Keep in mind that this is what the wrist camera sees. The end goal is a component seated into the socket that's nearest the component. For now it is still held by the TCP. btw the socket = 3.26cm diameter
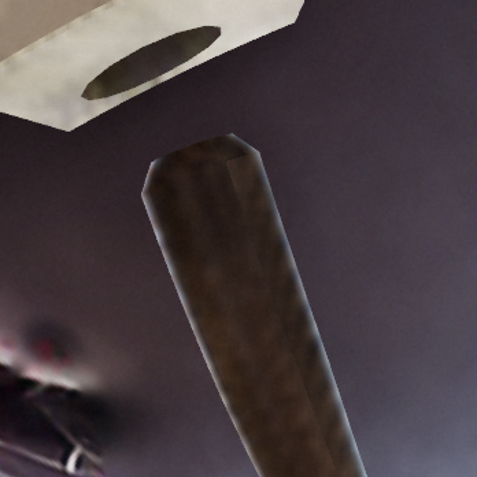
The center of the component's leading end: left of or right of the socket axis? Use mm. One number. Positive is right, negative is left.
0.2
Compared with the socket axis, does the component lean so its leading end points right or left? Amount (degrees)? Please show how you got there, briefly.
Leading end at (192, 148)
50 mm back along its center line: (263, 348)
If it were straight, that would be at (285, 337)
The difference has a component of 25.0 px left
At about 4.14 px/mm, that's 25.0 / 4.14 = 6.0 mm
Its back end leans asin(6.0 / 50) = 7° that way, so its leading end points right
=> right, 7°
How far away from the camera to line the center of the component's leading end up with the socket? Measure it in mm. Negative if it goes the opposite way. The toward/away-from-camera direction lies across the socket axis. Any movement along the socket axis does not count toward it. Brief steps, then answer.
Leading end at (192, 148), socket at (152, 63)
Gap along the axis ≈ 19.5 mm
Pushed straight in, it lands at (157, 73)
Its miss has a component of 11.8 px away from the camera
Scale that way ≈ 0.94 px/mm
Offset = 11.8 / 0.94 = 12.6 mm
=> -12.6
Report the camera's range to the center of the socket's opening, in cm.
13.6 cm
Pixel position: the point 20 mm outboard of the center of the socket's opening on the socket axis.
(190, 147)
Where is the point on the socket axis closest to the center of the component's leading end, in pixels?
(189, 144)
